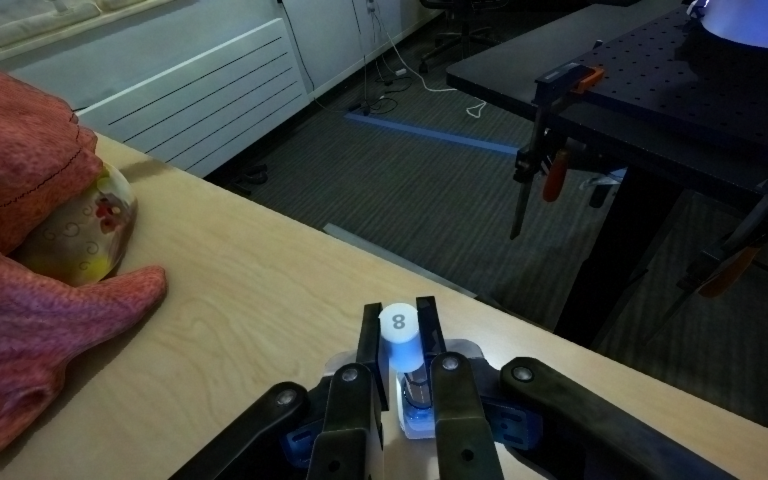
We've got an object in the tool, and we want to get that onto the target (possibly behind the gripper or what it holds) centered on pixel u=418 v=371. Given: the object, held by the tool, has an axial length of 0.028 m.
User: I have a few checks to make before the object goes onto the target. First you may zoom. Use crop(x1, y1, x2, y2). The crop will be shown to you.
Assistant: crop(350, 310, 460, 420)
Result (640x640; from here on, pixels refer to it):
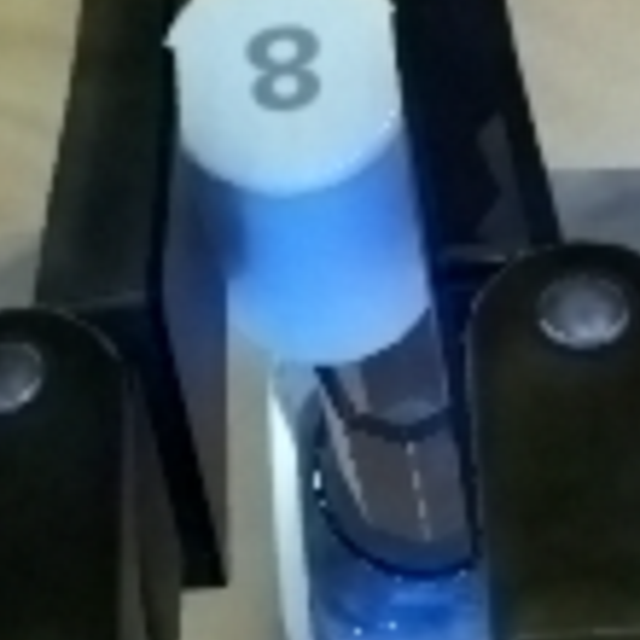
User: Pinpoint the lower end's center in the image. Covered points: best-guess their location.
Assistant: (326, 246)
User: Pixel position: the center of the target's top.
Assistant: (399, 355)
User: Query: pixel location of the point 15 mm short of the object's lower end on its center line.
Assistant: (305, 155)
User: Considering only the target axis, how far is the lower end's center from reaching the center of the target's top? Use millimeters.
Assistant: 11.6 mm
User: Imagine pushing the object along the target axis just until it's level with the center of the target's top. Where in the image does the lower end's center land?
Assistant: (340, 307)
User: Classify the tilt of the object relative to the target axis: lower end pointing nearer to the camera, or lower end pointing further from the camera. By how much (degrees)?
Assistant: 0°
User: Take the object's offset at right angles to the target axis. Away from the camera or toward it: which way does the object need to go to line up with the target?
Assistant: toward
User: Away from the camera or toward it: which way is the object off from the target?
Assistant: away
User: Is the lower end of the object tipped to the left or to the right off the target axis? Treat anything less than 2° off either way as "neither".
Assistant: neither
